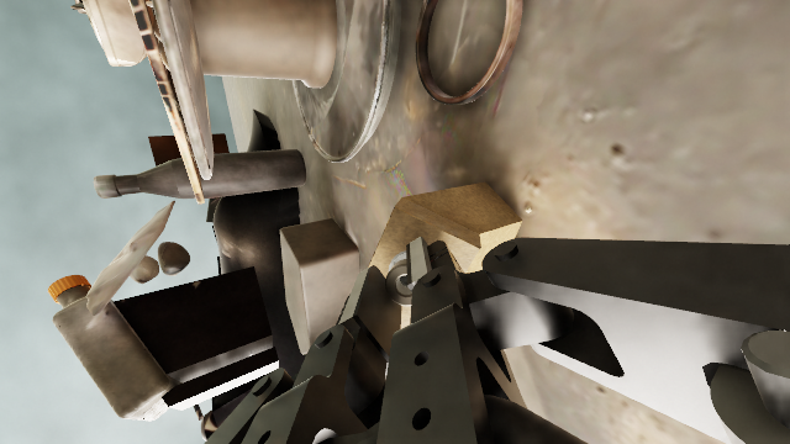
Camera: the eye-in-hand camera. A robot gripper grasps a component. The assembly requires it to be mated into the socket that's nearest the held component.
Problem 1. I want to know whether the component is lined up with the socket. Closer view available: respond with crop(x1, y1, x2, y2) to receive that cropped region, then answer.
crop(340, 210, 470, 340)
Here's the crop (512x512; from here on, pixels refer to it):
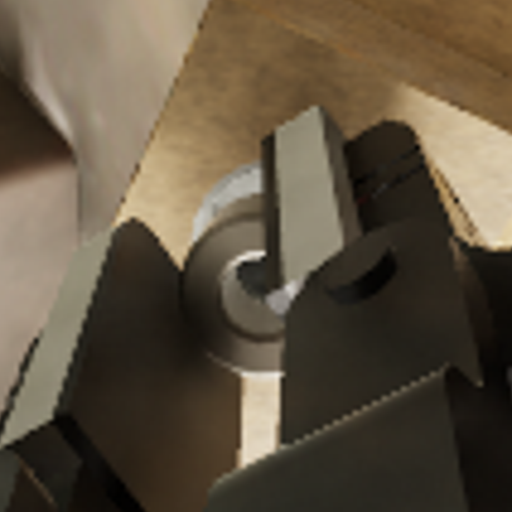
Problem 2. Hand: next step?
Swing the component's rear end 14° away from the viewer, pivoting on its leading end. Shift the component 2 mm to the right. Then slide it straight in.
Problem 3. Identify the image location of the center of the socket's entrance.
x=294, y=253
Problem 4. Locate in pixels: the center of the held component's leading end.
x=272, y=267
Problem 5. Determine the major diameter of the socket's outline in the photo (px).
196 px
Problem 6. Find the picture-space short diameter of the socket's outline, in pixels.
168 px
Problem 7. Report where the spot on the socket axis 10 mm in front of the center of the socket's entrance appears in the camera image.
x=278, y=301
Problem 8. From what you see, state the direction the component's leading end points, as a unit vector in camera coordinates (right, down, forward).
[0.16, -0.09, 0.98]
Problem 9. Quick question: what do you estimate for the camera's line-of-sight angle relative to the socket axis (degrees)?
31°
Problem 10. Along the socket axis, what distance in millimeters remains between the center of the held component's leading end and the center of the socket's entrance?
5 mm
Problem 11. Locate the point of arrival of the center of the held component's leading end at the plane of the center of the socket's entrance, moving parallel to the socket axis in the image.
x=280, y=245
